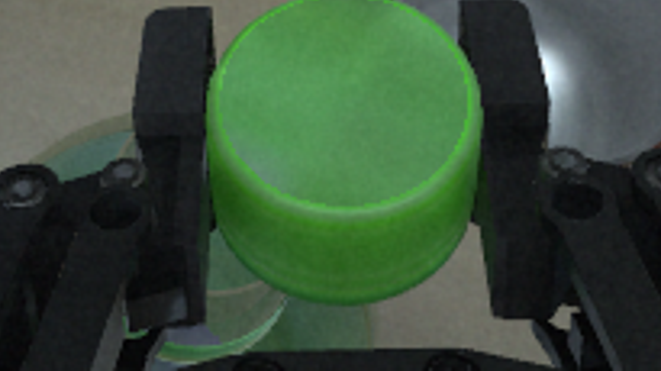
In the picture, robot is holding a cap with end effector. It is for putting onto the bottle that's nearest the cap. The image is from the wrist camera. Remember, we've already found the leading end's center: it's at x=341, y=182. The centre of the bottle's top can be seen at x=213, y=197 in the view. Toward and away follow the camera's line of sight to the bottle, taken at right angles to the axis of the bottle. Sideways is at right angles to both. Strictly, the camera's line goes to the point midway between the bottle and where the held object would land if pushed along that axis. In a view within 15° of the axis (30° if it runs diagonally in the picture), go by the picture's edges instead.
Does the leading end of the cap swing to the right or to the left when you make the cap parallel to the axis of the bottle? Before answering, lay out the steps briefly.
Leading end at x=341, y=182
10 mm back along its center line: x=340, y=134
If it were straight, that would be at x=358, y=147
The difference has a component of 22.1 px to the left
At about 9.26 px/mm, that's 22.1 / 9.26 = 2.4 mm
Its upper end leans asin(2.4 / 10) = 14° that way, so its leading end points to the right
Final answer: left
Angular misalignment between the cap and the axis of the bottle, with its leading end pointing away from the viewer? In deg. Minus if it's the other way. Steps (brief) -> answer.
Leading end at x=341, y=182
10 mm back along its center line: x=340, y=134
If it were straight, that would be at x=358, y=147
The difference has a component of 6.2 px away from the viewer
At about 8.4 px/mm, that's 6.2 / 8.4 = 0.7 mm
Its upper end leans asin(0.7 / 10) = 4° that way, so its leading end points toward the viewer
Final answer: -4
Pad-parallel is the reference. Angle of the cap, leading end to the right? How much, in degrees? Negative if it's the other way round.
0
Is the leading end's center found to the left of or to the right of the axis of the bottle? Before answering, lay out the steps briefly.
Leading end at x=341, y=182, bottle at x=213, y=197
Gap along the axis ≈ 6.7 mm
Pushed straight on, it lands at x=331, y=203
Its miss has a component of 111.3 px to the right
Scale that way ≈ 8.58 px/mm
Offset = 111.3 / 8.58 = 13.0 mm
Final answer: right
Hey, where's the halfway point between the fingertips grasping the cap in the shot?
x=337, y=81
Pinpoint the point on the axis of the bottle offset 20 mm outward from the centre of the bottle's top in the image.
x=236, y=127
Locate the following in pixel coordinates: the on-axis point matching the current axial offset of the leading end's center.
x=220, y=175
